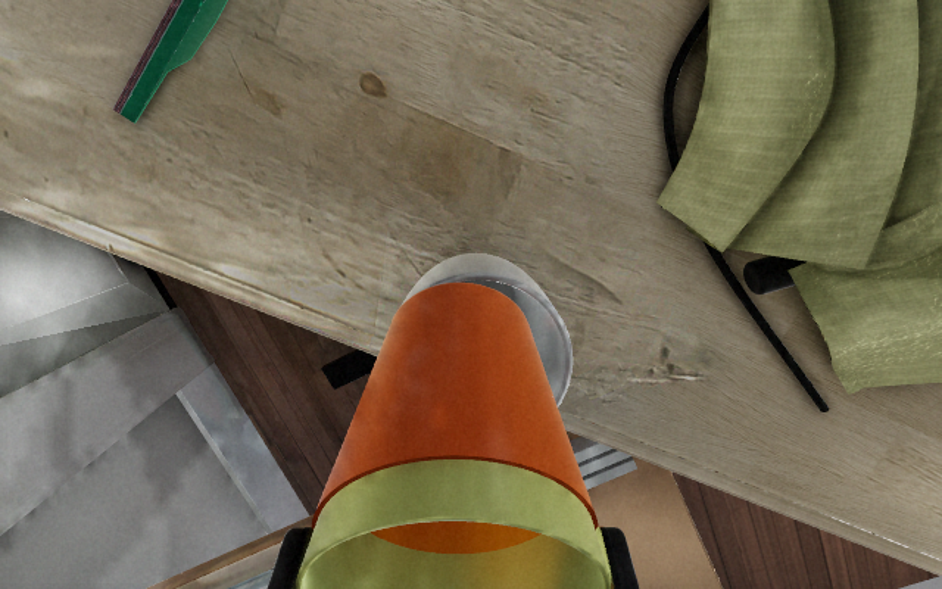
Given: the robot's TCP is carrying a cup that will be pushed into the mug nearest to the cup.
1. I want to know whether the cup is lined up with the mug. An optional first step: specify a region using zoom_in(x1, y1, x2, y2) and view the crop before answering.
zoom_in(130, 9, 710, 589)
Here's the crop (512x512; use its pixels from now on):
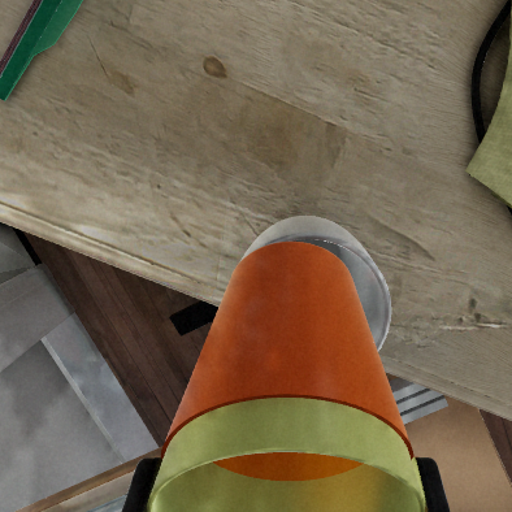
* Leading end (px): (291, 290)
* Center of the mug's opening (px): (307, 315)
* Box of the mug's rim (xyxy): [228, 239, 385, 384]
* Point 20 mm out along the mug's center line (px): (308, 332)
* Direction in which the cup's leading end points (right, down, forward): [-0.01, -0.57, 0.82]
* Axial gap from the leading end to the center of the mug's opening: 21.8 mm
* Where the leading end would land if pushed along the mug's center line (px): (292, 275)
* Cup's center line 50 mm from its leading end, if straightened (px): (289, 339)
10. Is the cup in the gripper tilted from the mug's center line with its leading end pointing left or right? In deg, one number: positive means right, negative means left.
-0.1
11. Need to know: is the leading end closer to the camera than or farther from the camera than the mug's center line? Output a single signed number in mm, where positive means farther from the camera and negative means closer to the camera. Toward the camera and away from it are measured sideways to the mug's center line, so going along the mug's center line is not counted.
-23.4
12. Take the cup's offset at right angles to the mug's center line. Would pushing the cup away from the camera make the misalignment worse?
No
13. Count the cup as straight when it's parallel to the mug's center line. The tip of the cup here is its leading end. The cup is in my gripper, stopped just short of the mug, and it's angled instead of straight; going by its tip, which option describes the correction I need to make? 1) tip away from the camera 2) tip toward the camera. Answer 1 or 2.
1
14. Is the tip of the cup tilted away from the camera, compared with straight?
No
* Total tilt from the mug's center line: 19.0°
